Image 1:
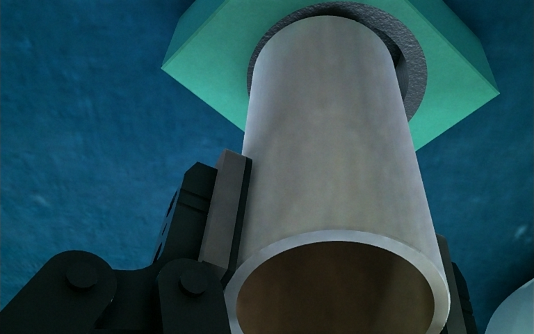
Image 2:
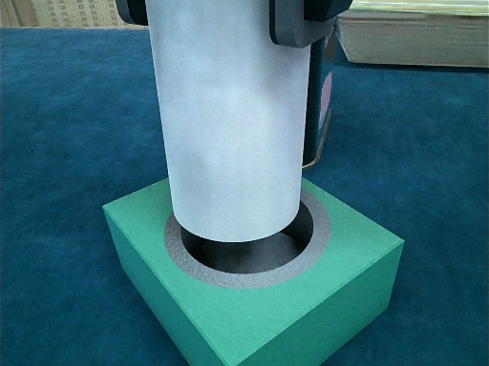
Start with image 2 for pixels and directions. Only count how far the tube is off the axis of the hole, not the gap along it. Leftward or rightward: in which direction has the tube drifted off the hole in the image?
Leftward
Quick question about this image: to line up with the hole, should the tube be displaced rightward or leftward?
It should be displaced rightward.
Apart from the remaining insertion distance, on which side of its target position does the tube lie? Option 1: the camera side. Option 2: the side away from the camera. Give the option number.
2
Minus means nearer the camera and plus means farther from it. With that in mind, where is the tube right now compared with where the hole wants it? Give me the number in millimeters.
+6 mm
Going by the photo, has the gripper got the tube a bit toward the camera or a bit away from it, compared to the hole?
A bit away from the camera, 6 mm.
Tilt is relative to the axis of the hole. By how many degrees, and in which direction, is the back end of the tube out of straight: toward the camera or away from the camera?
3°, away from the camera
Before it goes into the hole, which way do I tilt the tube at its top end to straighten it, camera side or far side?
Camera side
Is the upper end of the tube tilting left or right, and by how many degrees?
Right, 2 degrees
